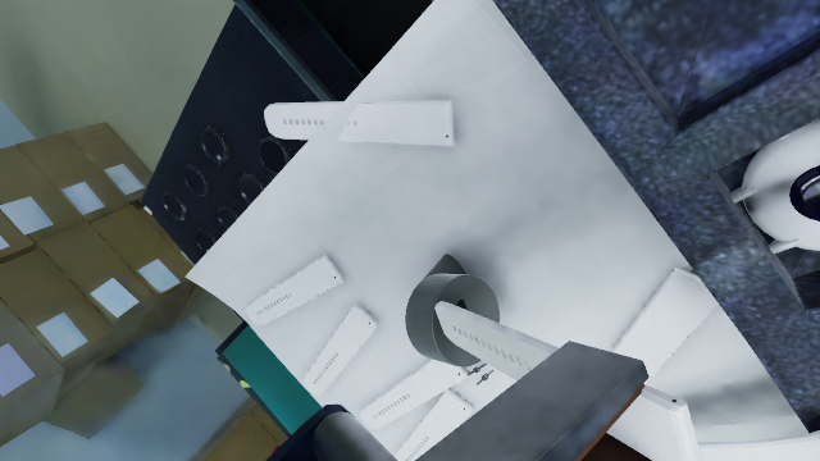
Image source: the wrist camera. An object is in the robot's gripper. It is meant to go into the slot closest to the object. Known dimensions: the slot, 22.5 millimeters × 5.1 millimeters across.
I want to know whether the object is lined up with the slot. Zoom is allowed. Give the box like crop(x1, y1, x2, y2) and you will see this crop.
crop(280, 141, 600, 461)
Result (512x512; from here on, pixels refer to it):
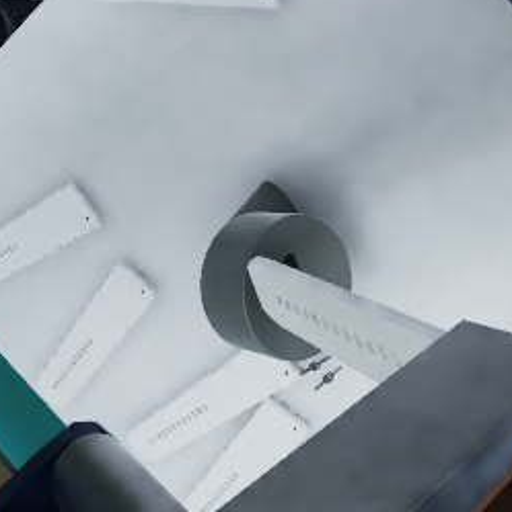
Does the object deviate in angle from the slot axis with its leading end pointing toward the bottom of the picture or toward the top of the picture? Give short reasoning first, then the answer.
Leading end at [256, 283]
50 mm back along its center line: [356, 334]
If it were straight, that would be at [394, 306]
The difference has a component of 33.9 px toward the bottom of the picture
At about 4.54 px/mm, that's 33.9 / 4.54 = 7.5 mm
Its tail end leans asin(7.5 / 50) = 9° that way, so its leading end points toward the top of the picture
Final answer: Up
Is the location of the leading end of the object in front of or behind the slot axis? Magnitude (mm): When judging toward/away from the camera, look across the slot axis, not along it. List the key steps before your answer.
Leading end at [256, 283], slot at [301, 287]
Gap along the axis ≈ 1.8 mm
Pushed straight in, it lands at [252, 282]
Its miss has a component of 49.1 px toward the viewer
Scale that way ≈ 2.6 px/mm
Offset = 49.1 / 2.6 = 18.9 mm
Final answer: In front, 18.9 mm
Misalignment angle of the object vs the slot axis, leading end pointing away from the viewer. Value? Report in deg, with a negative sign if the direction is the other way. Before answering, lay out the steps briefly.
Leading end at [256, 283]
50 mm back along its center line: [356, 334]
If it were straight, that would be at [394, 306]
The difference has a component of 28.6 px toward the viewer
At about 3.06 px/mm, that's 28.6 / 3.06 = 9.3 mm
Its tail end leans asin(9.3 / 50) = 11° that way, so its leading end points away from the viewer
Final answer: +11
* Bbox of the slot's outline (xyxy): [281, 251, 320, 323]
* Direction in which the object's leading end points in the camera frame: [-0.38, -0.05, 0.92]
